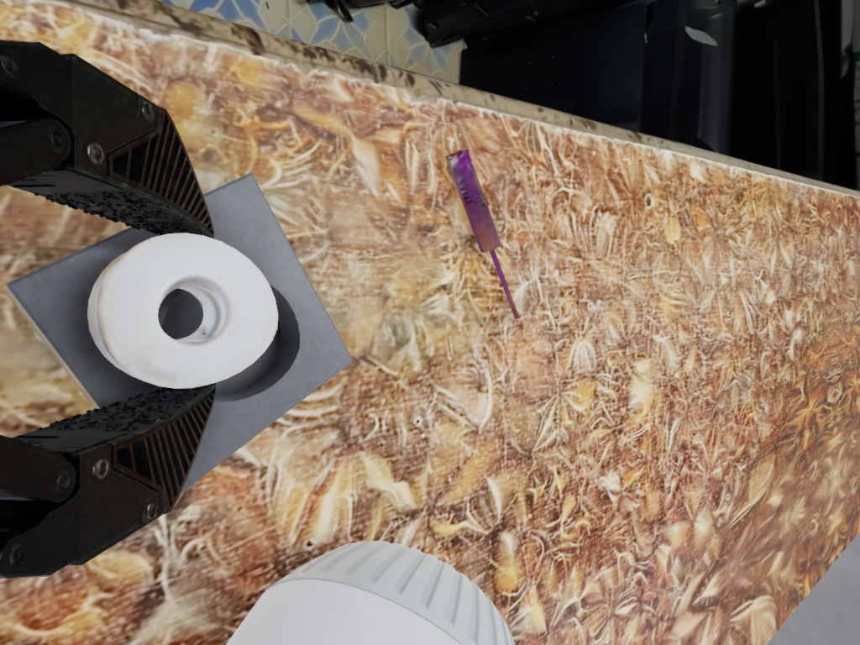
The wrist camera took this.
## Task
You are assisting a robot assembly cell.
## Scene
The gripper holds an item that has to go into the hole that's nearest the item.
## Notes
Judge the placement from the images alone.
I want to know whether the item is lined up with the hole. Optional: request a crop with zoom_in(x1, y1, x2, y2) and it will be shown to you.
zoom_in(0, 0, 480, 480)
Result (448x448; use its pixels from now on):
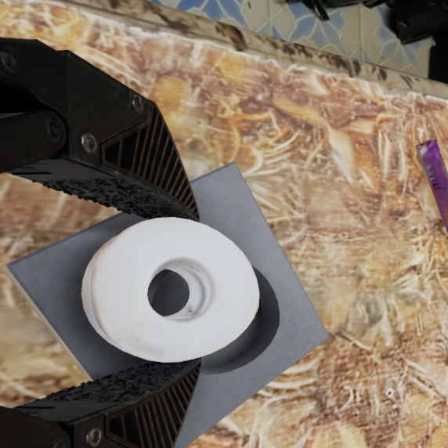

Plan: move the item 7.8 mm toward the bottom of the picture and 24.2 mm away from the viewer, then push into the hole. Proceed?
Not yet. Tilt the item's back end 4.0° away from the viewer, pivoting on its leading end. Then make that move, and guide it straight in.

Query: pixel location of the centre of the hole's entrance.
(220, 315)

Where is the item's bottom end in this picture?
(164, 293)

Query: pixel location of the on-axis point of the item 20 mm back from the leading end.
(175, 293)

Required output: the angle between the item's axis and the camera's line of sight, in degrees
10.8

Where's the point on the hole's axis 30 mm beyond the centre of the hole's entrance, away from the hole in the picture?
(249, 318)

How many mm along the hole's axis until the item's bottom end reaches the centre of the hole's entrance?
4.8 mm

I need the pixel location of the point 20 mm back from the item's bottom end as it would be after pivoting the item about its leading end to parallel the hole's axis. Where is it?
(179, 293)

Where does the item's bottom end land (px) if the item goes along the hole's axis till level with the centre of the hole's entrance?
(160, 293)

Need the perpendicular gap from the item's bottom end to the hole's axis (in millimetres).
25.5
